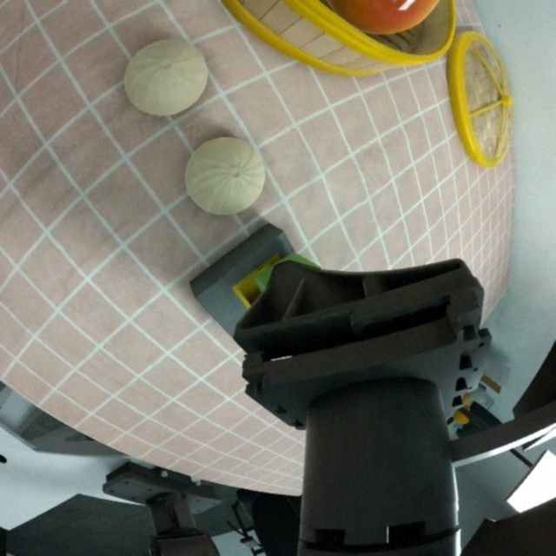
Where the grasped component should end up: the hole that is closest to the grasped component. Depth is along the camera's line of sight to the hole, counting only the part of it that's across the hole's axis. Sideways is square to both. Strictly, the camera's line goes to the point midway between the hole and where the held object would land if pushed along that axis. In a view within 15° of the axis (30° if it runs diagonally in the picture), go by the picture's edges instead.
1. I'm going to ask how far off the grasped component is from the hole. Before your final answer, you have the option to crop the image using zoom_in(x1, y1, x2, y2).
zoom_in(210, 200, 350, 340)
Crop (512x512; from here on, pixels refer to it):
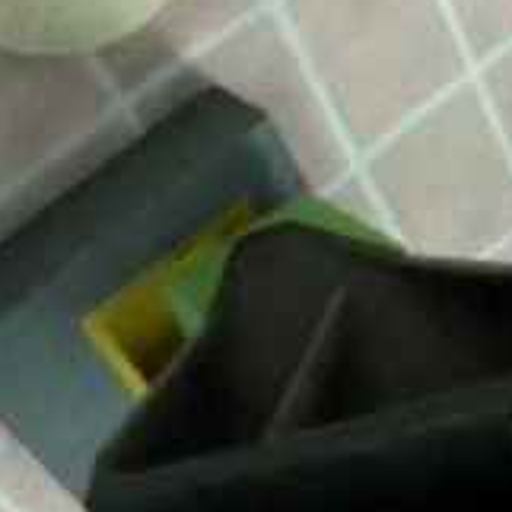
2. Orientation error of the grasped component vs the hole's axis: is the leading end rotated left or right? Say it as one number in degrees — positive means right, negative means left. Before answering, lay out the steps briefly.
Leading end at (262, 301)
10 mm back along its center line: (285, 321)
If it were straight, that would be at (284, 322)
The difference has a component of 0.7 px right
At about 5.21 px/mm, that's 0.7 / 5.21 = 0.1 mm
Its rear end leans asin(0.1 / 10) = 1° that way, so its leading end points left
So: -1
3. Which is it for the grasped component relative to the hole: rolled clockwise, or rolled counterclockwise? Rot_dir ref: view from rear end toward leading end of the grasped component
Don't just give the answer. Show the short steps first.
Across its leading end, its midline runs from (188, 345) to (333, 258)
Matched to the hole, that would run from (194, 354) to (328, 249)
So it's rolled about 9° clockwise
So: Clockwise
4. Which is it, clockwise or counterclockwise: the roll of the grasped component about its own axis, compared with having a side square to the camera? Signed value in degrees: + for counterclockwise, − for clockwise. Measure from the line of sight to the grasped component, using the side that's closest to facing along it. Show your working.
Across its leading end, its midline runs from (188, 345) to (333, 258)
Square to the camera, that would run from (205, 365) to (319, 236)
So it's rolled about 21° clockwise
So: -21
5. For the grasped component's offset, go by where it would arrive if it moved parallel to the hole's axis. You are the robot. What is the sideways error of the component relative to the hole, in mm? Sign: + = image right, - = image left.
+11.2 mm
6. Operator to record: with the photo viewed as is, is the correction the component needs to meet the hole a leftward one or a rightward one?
Leftward
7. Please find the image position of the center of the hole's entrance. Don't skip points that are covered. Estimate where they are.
(211, 328)
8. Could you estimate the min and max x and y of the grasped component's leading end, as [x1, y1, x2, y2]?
[155, 189, 355, 406]
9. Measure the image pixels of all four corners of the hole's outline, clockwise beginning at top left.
(97, 323), (241, 214), (314, 332), (184, 433)
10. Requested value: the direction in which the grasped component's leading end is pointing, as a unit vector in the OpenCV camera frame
[-0.43, -0.38, 0.82]
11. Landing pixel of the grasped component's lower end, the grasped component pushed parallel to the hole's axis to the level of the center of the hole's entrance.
(246, 286)
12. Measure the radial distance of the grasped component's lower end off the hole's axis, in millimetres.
11.3 mm
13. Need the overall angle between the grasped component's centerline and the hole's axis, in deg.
1 degree
